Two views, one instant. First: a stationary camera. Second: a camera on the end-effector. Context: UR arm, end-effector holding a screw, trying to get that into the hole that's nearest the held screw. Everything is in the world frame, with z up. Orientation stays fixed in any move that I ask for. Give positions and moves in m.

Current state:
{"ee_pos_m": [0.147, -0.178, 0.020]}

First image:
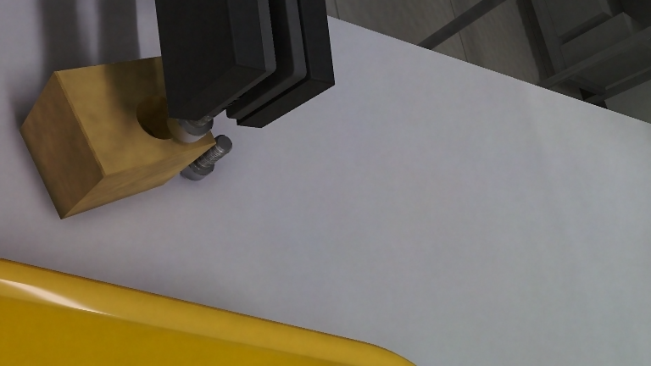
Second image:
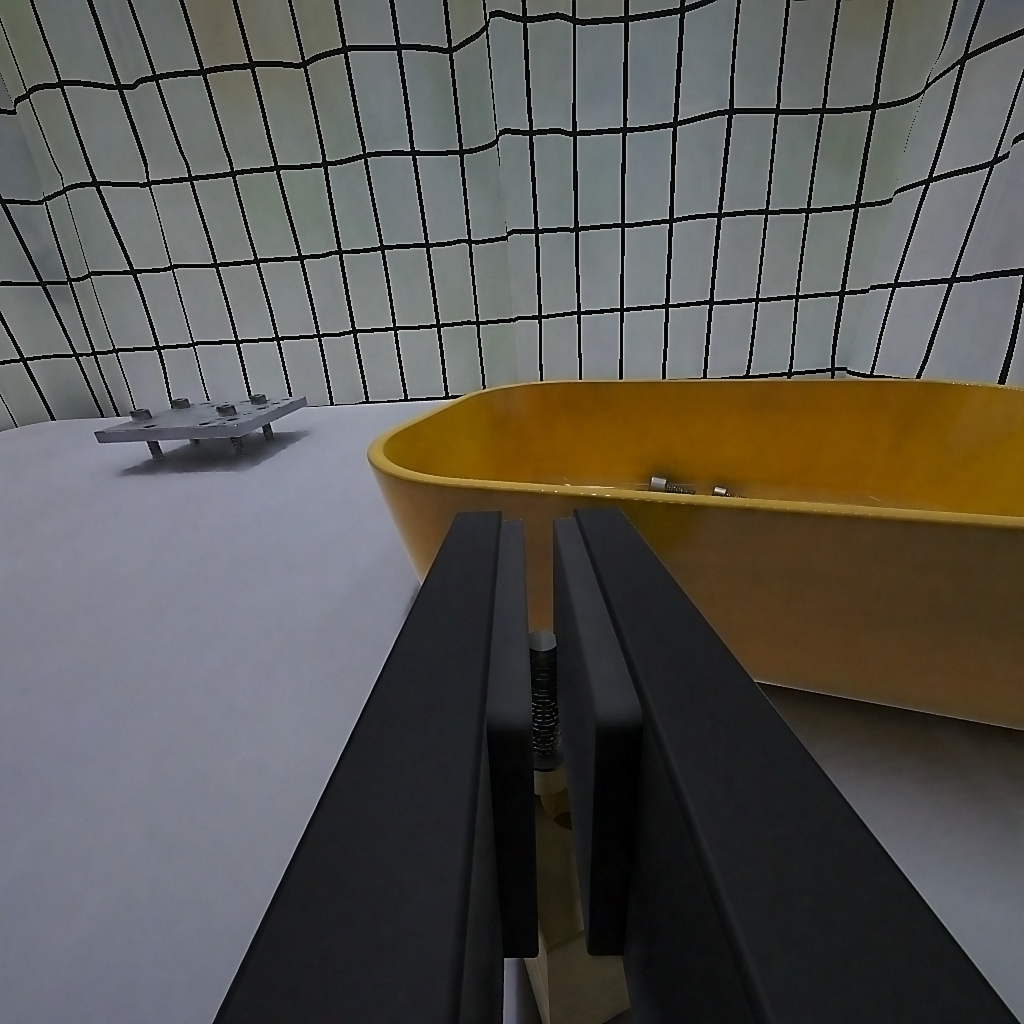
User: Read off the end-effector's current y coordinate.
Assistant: -0.178
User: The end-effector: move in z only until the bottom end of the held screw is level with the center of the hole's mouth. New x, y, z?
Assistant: [0.147, -0.178, 0.018]
